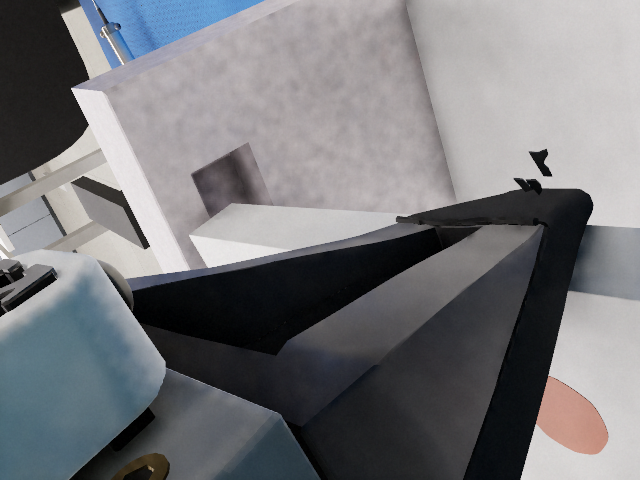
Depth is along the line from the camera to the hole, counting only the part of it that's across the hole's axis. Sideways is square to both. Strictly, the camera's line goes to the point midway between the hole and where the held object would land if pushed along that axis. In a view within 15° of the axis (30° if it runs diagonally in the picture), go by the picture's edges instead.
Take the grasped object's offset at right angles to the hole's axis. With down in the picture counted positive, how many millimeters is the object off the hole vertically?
14 mm

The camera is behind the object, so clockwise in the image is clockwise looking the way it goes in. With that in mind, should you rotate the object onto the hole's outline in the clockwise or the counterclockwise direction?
Rotate it in the clockwise direction.

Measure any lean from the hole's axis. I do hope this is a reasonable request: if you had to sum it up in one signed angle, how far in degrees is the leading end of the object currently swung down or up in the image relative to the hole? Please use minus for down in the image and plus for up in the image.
-7.7°

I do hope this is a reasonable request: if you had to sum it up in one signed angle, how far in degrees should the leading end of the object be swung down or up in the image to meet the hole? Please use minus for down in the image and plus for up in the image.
+7.7°
